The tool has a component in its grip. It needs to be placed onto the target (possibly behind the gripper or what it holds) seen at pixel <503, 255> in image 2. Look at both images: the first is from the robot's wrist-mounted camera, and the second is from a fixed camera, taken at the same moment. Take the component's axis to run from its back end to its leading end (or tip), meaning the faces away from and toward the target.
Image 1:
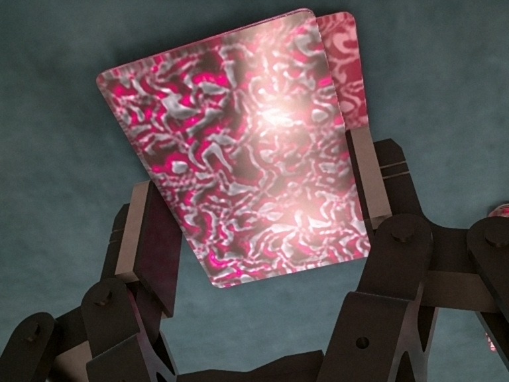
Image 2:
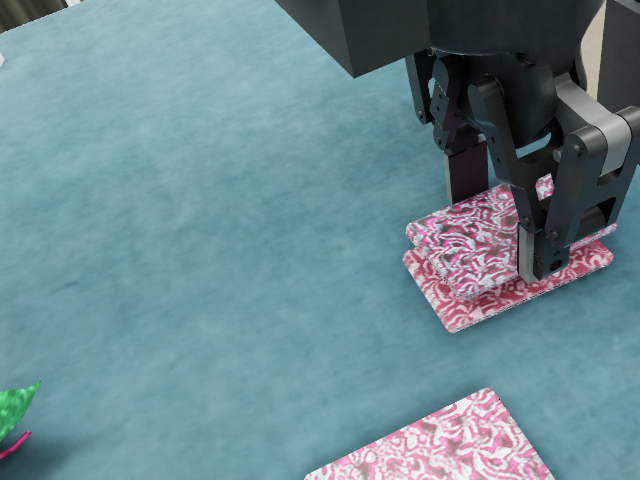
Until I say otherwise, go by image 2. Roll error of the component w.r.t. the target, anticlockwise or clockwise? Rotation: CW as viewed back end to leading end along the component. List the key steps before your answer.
Across its leading end, its midline runs from (430, 264) to (578, 197)
Matched to the target, that would run from (427, 260) to (583, 201)
So it's rolled about 4° anticlockwise
So: anticlockwise
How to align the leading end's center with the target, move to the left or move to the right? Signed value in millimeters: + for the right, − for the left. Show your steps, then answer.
Leading end at (506, 230), target at (503, 255)
Gap along the axis ≈ 9.8 mm
Pushed straight on, it lands at (506, 243)
Its miss has a component of 3.9 px to the right
Scale that way ≈ 1.99 px/mm
Offset = 3.9 / 1.99 = 2.0 mm
So: -2.0
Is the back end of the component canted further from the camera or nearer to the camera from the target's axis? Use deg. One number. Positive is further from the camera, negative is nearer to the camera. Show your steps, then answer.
If it were straight, the component would be seen about 44° from end-on
It's seen about 46° from end-on
Its back end leans 46 - 44 = 2° further from the camera, so its leading end points nearer to the camera
So: 2
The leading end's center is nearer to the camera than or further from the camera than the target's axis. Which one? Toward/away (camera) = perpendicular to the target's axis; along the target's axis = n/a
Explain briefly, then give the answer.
Image 2: leading end at (506, 230), target at (503, 255)
Image 1: leading end at (255, 172), target at (279, 160)
Let g be the gap along the axis, d the offset away from image 2's camera, and s the offset to the right in image 2
s ≈ 2.0 mm
In image 2 it looks 12.9 mm out along the axis: 0.66 g + 0.75 d = 12.9
In image 1 it looks 2.8 mm out along the axis: 0.66 g - 0.26 d - 0.7 s = 2.8
Solving: g = 9.8 mm, d = 8.6 mm
So: further
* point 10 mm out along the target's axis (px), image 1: (281, 182)
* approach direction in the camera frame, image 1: [-0.02, -0.70, 0.72]
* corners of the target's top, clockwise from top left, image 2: (401, 252), (548, 190), (617, 258), (451, 330)
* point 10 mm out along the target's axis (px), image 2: (502, 242)
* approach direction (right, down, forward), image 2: [0.23, 0.68, 0.69]
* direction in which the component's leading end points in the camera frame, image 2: [0.18, 0.70, 0.69]
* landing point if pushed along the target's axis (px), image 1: (255, 151)
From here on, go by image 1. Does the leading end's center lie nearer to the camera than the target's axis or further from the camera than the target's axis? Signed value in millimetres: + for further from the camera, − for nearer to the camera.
-4.6
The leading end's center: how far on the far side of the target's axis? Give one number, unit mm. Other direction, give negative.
-4.6
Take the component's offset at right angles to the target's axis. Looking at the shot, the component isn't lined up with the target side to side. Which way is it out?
Left
